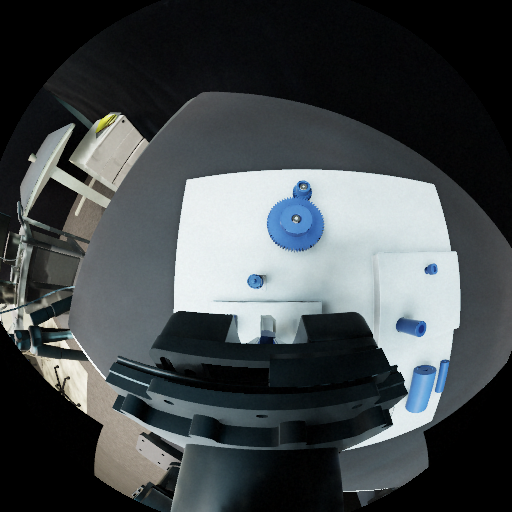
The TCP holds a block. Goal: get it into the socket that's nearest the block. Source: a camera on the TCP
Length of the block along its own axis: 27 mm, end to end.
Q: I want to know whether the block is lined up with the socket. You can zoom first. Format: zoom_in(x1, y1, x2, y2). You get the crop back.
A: zoom_in(220, 290, 320, 390)
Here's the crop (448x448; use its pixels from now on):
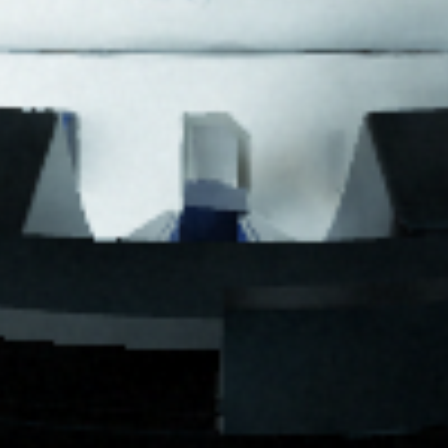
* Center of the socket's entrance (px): [214, 164]
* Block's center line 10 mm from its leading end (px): [208, 231]
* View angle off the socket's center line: 11°
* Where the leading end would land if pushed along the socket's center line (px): [213, 204]
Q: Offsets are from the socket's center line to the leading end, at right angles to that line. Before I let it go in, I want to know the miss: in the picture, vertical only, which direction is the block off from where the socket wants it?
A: Down
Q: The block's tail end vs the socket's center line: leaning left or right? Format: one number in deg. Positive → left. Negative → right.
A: -4
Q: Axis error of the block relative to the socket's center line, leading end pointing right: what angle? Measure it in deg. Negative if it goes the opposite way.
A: -4
